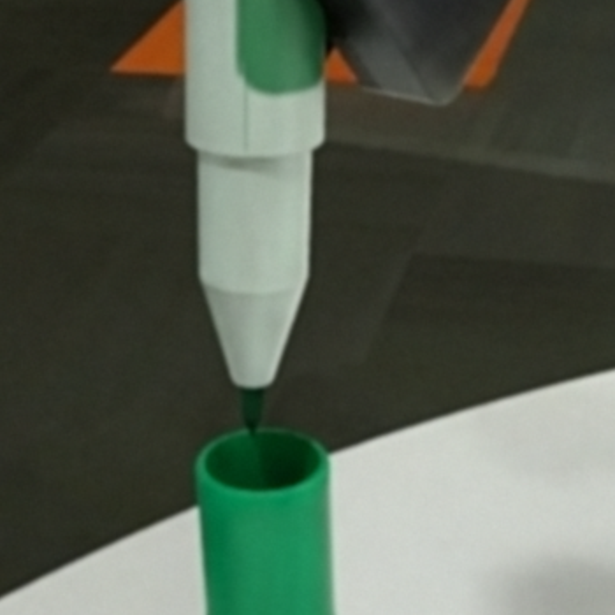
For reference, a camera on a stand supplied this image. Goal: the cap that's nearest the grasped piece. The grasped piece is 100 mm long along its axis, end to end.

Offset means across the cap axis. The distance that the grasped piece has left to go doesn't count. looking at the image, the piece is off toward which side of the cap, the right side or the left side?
the left side
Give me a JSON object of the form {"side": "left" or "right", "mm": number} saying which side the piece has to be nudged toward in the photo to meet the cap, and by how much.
{"side": "right", "mm": 0.7}
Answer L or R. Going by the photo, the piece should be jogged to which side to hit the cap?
R
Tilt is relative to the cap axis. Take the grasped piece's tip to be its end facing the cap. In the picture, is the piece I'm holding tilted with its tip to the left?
Yes
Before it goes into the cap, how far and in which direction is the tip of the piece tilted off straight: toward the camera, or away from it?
4° toward the camera
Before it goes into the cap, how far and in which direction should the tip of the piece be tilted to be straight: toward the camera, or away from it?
4° away from the camera
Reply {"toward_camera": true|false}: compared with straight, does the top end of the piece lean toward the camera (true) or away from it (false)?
{"toward_camera": false}
